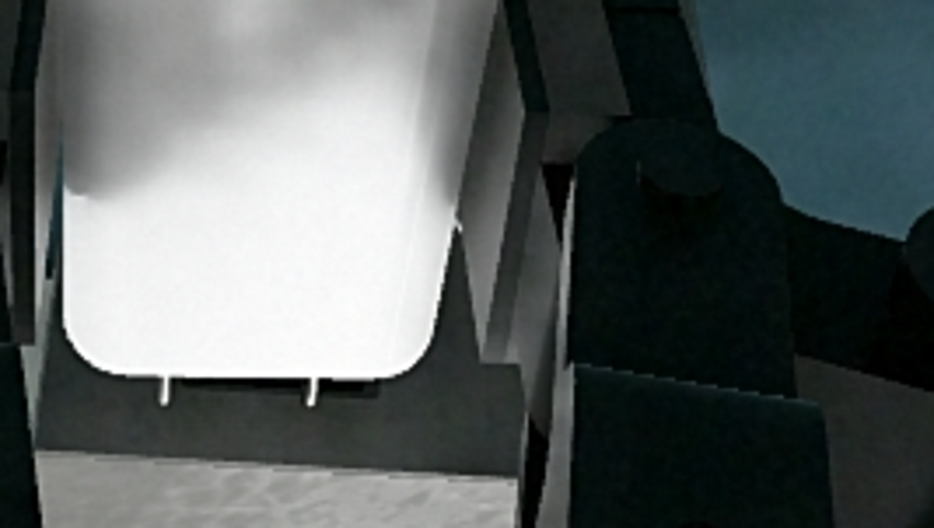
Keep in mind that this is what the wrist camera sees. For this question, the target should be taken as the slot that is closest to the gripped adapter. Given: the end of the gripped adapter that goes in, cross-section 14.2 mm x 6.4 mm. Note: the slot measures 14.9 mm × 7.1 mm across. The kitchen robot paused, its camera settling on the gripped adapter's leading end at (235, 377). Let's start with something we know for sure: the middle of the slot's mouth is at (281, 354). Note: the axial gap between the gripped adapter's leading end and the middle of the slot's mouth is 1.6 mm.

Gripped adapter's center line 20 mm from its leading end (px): (249, 232)
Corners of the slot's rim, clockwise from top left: (200, 317), (364, 327), (364, 393), (196, 383)
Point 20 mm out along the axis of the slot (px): (293, 211)
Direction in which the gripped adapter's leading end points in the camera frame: [-0.05, 0.74, 0.67]
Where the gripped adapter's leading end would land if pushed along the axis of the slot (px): (235, 388)
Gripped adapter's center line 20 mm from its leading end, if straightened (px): (244, 232)
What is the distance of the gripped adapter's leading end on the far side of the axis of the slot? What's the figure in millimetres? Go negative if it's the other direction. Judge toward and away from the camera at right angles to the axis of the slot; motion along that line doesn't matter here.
-4.0
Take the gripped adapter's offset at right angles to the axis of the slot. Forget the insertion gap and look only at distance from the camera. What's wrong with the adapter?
Too close to the camera.
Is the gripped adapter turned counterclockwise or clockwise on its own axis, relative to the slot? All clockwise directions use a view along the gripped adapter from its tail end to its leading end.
Counterclockwise
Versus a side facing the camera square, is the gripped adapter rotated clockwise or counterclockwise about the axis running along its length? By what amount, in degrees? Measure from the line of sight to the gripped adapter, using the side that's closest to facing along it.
Counterclockwise, 6°
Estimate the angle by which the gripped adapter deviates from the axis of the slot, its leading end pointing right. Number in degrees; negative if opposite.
-1
